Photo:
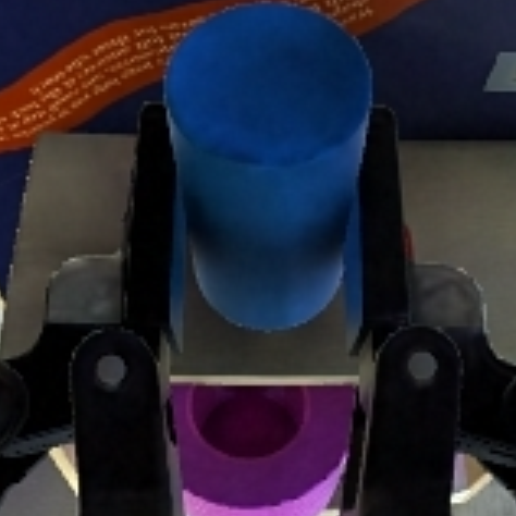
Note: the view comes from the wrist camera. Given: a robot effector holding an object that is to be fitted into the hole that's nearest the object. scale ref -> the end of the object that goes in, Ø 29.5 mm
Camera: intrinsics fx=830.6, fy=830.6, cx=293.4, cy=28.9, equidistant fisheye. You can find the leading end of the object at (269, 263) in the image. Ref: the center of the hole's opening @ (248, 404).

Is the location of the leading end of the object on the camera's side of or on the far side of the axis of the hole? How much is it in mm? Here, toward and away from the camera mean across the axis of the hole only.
5 mm to the far side
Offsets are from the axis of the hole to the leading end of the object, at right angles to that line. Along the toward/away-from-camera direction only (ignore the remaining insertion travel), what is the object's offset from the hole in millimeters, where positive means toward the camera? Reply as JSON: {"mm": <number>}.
{"mm": -5}
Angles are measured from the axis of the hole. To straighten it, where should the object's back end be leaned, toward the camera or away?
It should be leaned away from the camera.
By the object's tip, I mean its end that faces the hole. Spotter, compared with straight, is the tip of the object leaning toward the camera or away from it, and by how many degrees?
Away from the camera, 3°
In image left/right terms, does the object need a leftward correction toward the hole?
Yes
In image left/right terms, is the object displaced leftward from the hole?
No
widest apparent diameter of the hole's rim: 114 px
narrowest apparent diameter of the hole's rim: 105 px
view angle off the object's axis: 26 degrees
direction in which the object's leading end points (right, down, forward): [-0.02, 0.66, 0.75]
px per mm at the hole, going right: 3.7
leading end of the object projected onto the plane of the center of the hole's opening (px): (267, 388)
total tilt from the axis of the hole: 3 degrees
